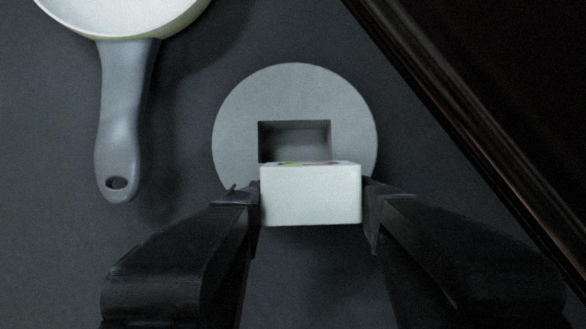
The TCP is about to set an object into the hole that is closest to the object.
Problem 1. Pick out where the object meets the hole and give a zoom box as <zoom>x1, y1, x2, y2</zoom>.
<zoom>180, 70, 410, 300</zoom>
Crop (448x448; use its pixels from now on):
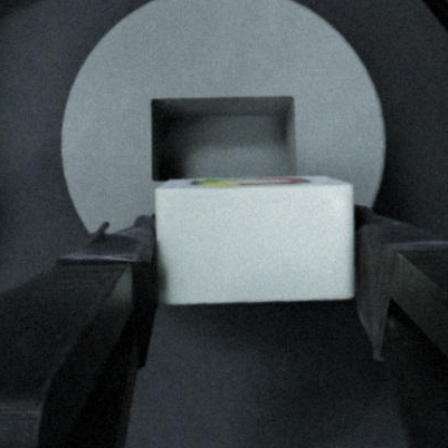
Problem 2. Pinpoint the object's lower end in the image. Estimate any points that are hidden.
(248, 221)
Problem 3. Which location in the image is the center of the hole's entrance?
(223, 138)
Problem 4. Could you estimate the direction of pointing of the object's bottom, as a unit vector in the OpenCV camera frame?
[-0.01, -0.06, 1.00]
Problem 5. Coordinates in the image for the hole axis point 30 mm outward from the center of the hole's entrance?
(225, 112)
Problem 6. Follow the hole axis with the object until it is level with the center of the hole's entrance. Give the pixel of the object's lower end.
(245, 227)
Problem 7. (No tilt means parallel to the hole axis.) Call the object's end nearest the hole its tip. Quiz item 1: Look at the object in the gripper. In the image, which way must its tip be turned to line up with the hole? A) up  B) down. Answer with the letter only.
B
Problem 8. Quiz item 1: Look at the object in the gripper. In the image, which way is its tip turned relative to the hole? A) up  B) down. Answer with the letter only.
A
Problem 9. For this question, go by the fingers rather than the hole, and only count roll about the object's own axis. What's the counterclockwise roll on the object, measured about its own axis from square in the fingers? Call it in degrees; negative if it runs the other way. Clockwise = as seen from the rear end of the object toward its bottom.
1
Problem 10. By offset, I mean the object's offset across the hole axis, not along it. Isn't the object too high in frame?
No
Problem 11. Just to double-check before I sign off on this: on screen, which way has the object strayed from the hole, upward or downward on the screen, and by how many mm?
Downward, 24 mm
